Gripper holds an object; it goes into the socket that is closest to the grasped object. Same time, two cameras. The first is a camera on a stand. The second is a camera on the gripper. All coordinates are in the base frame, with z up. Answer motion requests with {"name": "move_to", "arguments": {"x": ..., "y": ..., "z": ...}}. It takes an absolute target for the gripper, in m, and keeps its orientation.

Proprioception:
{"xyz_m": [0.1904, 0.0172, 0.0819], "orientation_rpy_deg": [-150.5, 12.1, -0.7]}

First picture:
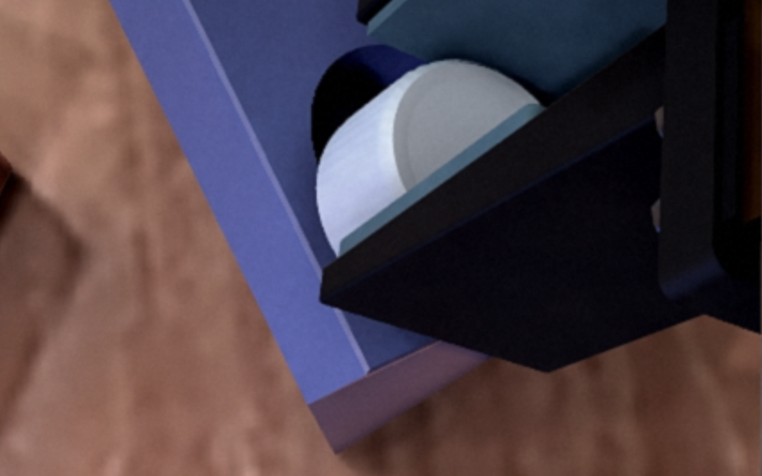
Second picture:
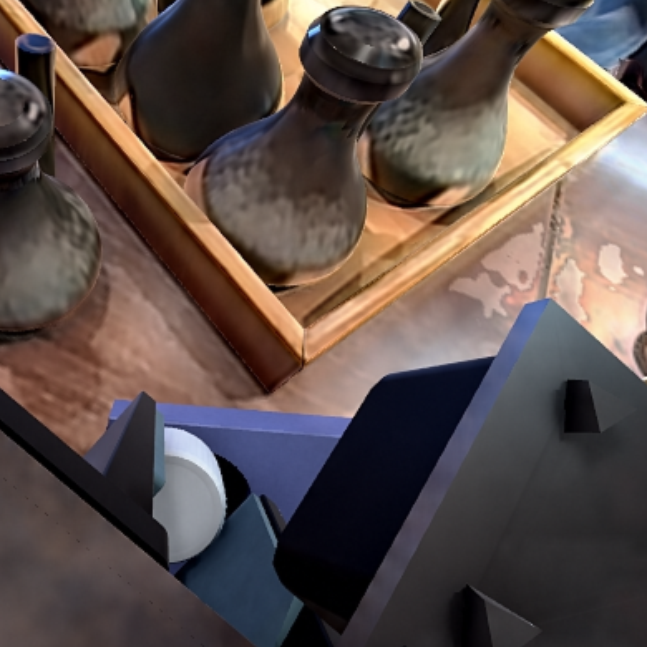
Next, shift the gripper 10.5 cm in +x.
{"name": "move_to", "arguments": {"x": 0.2954, "y": 0.0172, "z": 0.0819}}
